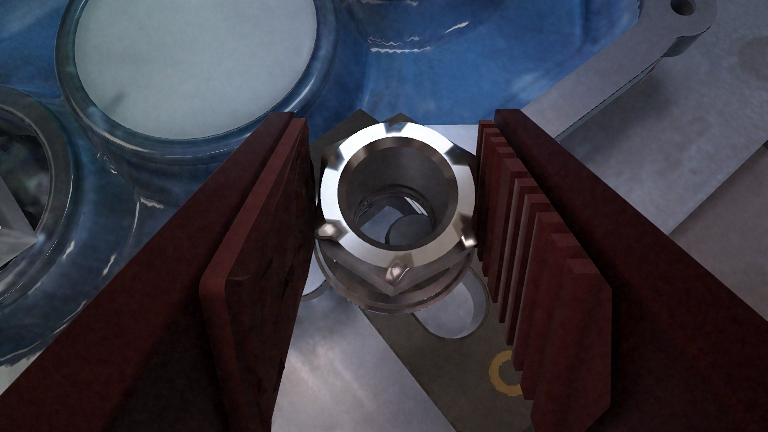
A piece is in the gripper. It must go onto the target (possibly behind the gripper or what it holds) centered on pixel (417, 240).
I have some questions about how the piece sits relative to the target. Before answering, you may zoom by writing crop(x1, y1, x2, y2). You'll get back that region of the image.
crop(270, 110, 530, 370)
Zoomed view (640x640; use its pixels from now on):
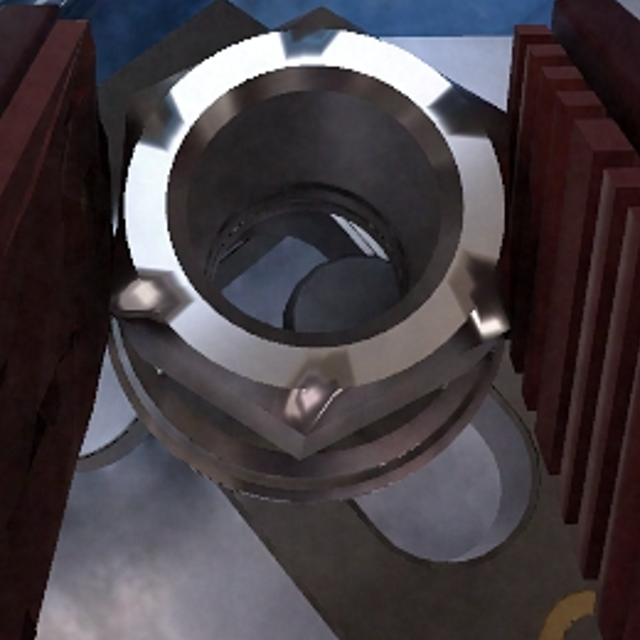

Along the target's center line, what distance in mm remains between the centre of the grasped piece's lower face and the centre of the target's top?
Unclear when looking along the axis: probably 9 to 20 mm. A look from the side would help.

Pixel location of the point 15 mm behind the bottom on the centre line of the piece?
(310, 248)

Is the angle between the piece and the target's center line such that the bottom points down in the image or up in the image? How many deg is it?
0.8° up

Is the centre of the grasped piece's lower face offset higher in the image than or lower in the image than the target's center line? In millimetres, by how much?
1.1 mm lower

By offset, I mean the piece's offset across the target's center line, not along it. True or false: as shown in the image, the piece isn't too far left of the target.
False

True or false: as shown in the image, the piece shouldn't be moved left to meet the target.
True

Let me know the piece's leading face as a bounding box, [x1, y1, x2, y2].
[105, 116, 502, 502]

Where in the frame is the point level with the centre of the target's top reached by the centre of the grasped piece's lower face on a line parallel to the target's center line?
(303, 334)

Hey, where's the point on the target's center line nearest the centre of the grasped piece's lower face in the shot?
(371, 286)

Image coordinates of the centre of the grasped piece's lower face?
(304, 300)

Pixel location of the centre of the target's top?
(361, 322)

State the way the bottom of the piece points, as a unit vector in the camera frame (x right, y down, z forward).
[0.00, 0.27, 0.96]
